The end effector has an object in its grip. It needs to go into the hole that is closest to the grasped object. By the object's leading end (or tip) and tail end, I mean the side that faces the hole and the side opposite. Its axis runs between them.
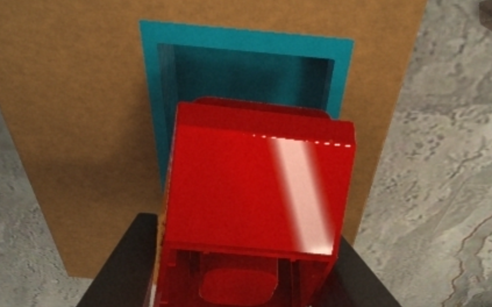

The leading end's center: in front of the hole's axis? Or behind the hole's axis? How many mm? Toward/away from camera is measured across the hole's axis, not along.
0.3 mm behind

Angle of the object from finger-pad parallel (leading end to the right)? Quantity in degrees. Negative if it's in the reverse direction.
0

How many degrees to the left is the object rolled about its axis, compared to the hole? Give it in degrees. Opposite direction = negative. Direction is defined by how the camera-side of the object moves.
-9

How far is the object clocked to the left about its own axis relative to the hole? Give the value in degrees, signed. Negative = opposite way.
-9

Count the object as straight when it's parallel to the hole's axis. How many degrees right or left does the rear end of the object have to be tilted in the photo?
6° left.

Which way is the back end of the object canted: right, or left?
It's canted right.

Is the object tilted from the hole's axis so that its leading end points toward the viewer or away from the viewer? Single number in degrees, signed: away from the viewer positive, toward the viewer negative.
3

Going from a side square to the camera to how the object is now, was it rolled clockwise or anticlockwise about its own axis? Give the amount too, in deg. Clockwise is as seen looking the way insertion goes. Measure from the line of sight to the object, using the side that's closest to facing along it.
9° clockwise

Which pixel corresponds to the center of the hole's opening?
(242, 153)

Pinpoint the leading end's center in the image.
(238, 191)

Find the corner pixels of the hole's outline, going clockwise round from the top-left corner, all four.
(156, 42), (335, 59), (304, 232), (176, 220)

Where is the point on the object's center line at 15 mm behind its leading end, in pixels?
(238, 251)

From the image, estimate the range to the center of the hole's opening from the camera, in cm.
16.4 cm

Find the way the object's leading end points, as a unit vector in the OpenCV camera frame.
[-0.01, -0.82, 0.57]

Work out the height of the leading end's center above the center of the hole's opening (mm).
9.7

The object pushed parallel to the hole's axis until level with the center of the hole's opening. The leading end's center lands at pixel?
(243, 154)

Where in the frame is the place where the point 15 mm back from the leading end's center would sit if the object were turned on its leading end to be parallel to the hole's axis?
(230, 252)

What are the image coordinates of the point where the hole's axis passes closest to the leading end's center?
(237, 190)

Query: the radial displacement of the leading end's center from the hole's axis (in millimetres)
0.3
